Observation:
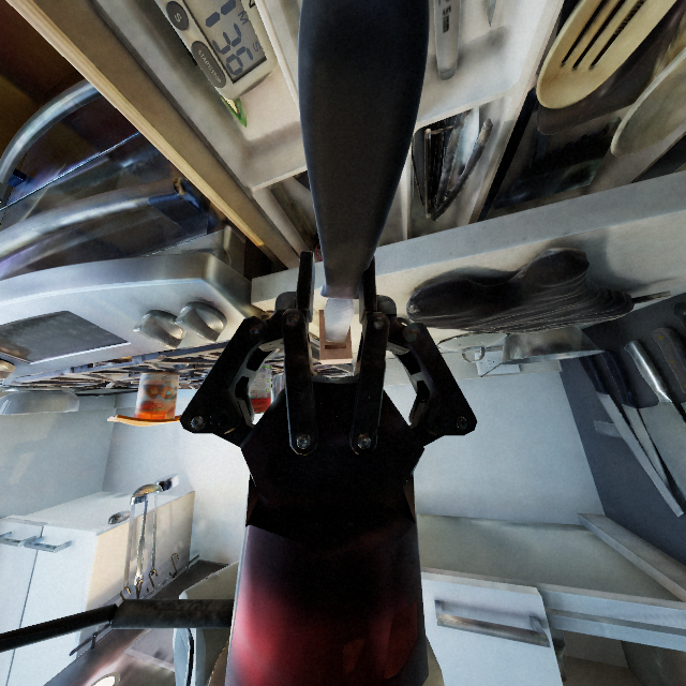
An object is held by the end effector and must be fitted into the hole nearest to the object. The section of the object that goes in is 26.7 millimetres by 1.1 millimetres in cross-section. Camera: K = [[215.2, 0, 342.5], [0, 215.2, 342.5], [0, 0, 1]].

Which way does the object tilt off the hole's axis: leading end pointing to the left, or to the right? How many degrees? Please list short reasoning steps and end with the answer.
Leading end at (335, 342)
50 mm back along its center line: (336, 332)
If it were straight, that would be at (335, 331)
The difference has a component of 0.4 px to the right
At about 0.81 px/mm, that's 0.4 / 0.81 = 0.5 mm
Its back end leans asin(0.5 / 50) = 1° that way, so its leading end points to the left
=> Left, 1°

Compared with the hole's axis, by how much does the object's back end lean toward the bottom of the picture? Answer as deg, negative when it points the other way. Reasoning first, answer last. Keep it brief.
Leading end at (335, 342)
50 mm back along its center line: (336, 332)
If it were straight, that would be at (335, 331)
The difference has a component of 0.6 px toward the bottom of the picture
At about 0.77 px/mm, that's 0.6 / 0.77 = 0.8 mm
Its back end leans asin(0.8 / 50) = 1° that way, so its leading end points toward the top of the picture
=> +1

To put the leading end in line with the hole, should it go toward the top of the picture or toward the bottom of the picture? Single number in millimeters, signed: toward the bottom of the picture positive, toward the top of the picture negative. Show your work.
Leading end at (335, 342), hole at (335, 346)
Gap along the axis ≈ 6.5 mm
Pushed straight in, it lands at (335, 343)
Its miss has a component of 3.6 px toward the top of the picture
Scale that way ≈ 0.65 px/mm
Offset = 3.6 / 0.65 = 5.5 mm
=> +5.5

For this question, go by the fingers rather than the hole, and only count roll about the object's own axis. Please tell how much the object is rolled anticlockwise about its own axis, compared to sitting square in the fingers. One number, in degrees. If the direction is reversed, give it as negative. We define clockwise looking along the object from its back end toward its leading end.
-2

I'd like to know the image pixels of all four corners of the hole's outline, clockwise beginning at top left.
(324, 345), (345, 344), (346, 348), (324, 349)

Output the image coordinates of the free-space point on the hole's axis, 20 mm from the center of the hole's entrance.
(335, 343)

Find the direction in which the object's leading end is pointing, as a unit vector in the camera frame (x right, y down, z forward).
[-0.05, 0.24, 0.97]

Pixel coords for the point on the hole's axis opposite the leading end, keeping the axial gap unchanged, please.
(335, 345)
